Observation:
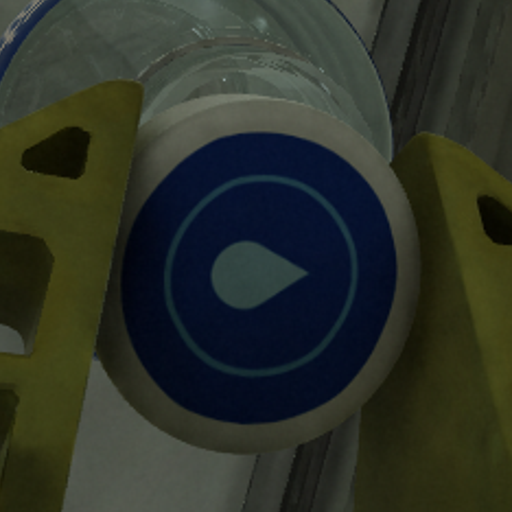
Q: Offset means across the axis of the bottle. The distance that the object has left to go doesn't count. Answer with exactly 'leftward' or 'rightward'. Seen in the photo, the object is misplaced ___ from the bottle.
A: leftward

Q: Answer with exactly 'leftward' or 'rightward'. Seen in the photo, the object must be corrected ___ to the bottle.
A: rightward

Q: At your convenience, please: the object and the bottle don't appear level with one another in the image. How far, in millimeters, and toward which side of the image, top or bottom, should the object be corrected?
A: Toward the top, 6.6 mm

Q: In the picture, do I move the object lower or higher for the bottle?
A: Move it higher in the picture.
